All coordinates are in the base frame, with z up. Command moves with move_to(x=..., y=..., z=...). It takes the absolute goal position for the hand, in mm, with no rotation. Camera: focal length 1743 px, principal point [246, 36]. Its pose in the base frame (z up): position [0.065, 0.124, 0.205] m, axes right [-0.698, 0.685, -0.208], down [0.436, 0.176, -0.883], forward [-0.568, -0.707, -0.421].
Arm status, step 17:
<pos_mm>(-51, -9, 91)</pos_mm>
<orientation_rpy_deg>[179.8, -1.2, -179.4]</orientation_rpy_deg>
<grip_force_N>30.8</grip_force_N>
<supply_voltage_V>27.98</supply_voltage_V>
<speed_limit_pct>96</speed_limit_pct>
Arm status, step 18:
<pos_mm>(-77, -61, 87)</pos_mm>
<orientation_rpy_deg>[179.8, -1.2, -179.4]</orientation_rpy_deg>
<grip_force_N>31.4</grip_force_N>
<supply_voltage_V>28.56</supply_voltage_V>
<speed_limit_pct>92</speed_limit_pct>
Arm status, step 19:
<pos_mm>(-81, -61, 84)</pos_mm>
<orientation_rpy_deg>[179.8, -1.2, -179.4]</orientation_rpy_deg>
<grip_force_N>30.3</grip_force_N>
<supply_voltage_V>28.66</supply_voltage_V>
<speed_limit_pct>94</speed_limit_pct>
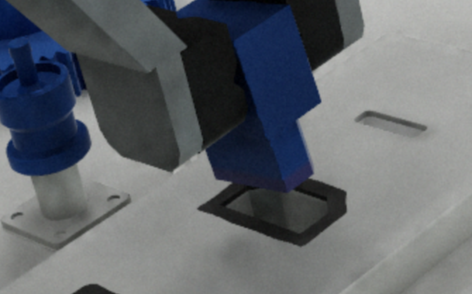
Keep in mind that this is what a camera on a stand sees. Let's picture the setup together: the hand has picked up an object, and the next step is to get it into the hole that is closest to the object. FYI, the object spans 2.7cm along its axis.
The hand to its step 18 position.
move_to(x=-77, y=-61, z=87)
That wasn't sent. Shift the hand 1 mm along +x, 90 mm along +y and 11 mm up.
move_to(x=-80, y=29, z=95)
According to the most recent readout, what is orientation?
[179.8, -1.2, -179.4]
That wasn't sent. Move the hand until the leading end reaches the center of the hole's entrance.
move_to(x=-85, y=-65, z=75)
